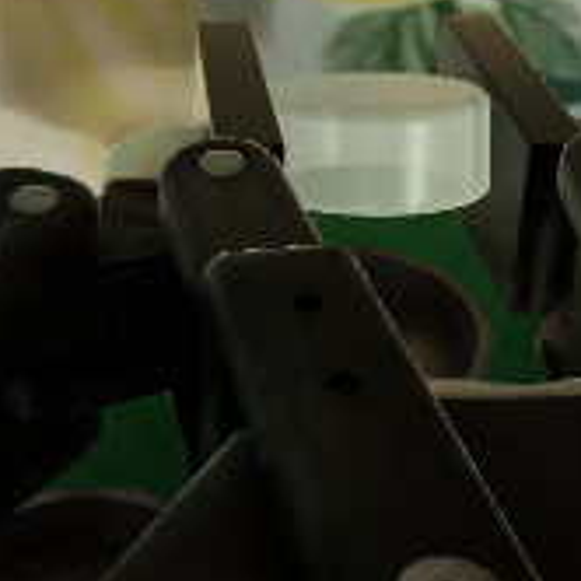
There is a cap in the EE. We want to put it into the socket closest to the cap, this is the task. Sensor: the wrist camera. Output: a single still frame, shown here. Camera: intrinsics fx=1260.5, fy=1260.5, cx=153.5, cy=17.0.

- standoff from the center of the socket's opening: 23.3 mm

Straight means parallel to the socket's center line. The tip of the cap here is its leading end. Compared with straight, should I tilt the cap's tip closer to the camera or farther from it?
Farther from the camera.

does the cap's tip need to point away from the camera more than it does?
yes

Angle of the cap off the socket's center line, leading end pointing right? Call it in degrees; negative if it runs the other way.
4

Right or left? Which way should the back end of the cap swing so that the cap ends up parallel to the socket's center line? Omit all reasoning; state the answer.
right

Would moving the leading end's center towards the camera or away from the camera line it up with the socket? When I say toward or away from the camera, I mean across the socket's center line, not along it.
away

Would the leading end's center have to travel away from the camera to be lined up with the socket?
yes
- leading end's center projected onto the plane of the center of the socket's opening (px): [360, 339]
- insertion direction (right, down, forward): [0.02, 0.90, 0.44]
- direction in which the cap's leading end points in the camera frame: [0.03, 0.99, 0.11]
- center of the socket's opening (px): [357, 324]
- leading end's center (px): [370, 187]
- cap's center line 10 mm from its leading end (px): [370, 105]
